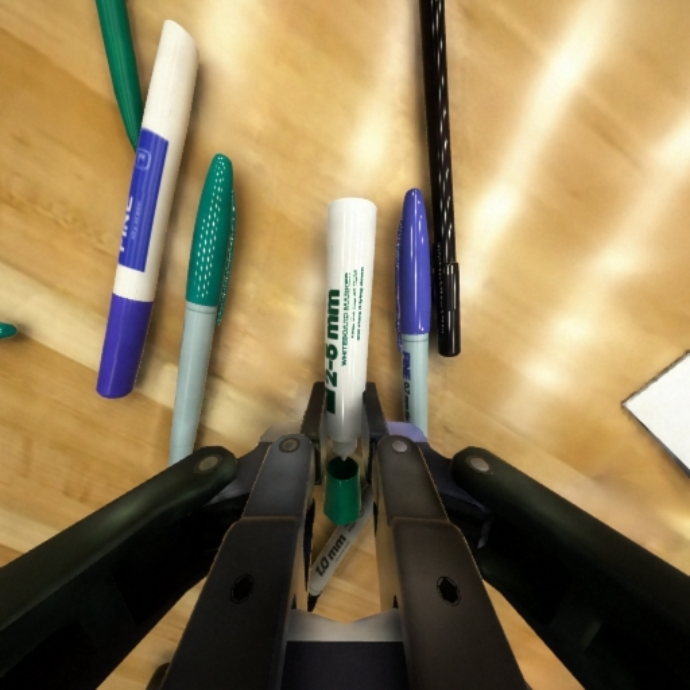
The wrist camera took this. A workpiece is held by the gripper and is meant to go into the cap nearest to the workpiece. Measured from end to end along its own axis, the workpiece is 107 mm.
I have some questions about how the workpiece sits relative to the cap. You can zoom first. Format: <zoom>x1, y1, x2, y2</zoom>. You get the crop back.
<zoom>270, 390, 410, 530</zoom>
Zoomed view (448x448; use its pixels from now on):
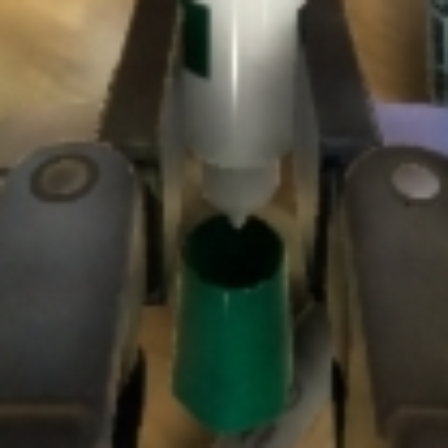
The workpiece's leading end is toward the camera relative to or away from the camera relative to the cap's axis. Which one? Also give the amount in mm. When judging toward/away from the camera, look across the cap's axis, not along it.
1.8 mm away
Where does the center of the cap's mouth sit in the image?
(233, 249)
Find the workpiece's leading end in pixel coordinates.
(237, 225)
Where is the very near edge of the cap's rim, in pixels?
(232, 289)
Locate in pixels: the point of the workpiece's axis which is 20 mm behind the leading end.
(241, 105)
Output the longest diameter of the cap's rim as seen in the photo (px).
96
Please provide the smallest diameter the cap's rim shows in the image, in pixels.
74
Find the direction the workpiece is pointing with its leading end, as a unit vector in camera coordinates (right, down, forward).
[-0.03, 0.97, 0.23]
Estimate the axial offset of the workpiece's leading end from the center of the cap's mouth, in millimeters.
2.6
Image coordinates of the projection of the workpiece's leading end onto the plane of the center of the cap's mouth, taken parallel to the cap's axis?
(236, 240)
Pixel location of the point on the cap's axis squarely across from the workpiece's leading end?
(234, 234)
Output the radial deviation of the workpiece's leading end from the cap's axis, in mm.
1.8
